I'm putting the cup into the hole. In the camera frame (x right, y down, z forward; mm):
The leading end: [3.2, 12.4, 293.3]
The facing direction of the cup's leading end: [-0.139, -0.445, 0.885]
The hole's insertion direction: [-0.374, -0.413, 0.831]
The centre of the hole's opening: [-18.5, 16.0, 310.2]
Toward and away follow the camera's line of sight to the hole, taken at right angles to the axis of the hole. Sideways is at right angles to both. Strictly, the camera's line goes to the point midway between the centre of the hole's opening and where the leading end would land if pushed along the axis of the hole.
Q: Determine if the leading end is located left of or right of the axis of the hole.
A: right
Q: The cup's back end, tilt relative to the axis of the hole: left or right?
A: left
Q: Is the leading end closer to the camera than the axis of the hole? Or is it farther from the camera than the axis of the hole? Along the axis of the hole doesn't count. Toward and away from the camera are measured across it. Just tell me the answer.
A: closer
